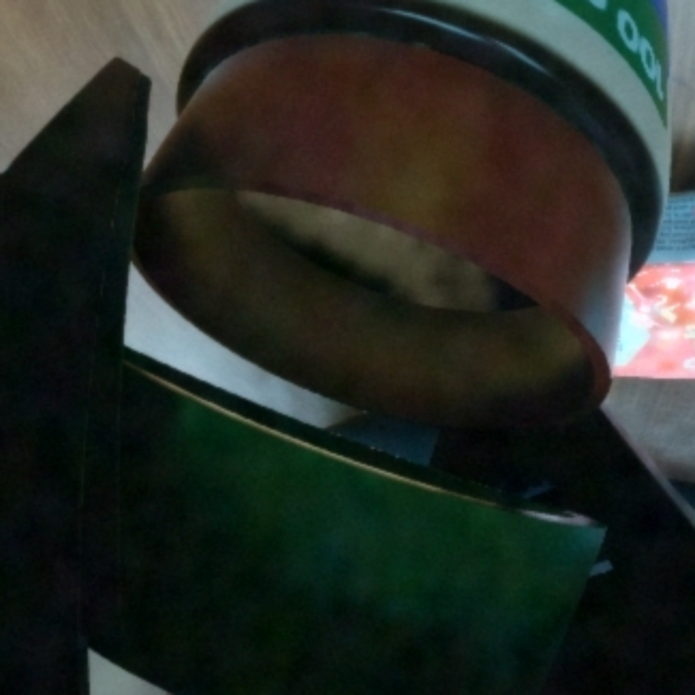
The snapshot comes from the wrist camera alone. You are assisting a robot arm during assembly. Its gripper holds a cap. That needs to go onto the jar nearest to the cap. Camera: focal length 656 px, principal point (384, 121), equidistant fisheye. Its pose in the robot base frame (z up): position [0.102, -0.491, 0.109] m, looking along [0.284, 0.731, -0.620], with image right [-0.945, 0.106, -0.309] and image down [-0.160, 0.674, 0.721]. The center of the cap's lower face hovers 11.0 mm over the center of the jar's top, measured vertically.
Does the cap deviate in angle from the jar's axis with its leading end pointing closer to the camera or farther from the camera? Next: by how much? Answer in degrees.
Closer, 12.7 degrees
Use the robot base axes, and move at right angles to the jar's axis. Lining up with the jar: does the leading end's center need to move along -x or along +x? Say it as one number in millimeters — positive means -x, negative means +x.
1.1
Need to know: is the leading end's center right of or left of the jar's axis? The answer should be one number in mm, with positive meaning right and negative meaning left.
-0.3
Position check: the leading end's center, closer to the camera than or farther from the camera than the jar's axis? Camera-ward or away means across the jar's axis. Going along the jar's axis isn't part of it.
Farther
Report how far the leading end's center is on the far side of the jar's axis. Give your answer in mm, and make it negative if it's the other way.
2.9
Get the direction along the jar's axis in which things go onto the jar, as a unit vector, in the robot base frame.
[0.00, 0.00, -1.00]
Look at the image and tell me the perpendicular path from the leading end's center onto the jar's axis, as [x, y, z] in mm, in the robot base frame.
[-1.1, -2.7, 0.0]
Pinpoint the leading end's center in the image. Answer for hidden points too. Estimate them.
(311, 431)
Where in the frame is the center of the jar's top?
(349, 340)
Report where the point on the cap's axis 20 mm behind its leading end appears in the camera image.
(248, 585)
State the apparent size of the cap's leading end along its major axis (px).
620 px
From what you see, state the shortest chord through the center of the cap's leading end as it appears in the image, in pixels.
36 px
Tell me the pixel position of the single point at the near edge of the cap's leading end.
(303, 445)
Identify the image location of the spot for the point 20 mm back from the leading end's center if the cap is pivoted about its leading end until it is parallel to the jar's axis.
(246, 592)
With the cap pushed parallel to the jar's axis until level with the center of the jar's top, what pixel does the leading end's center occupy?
(343, 347)
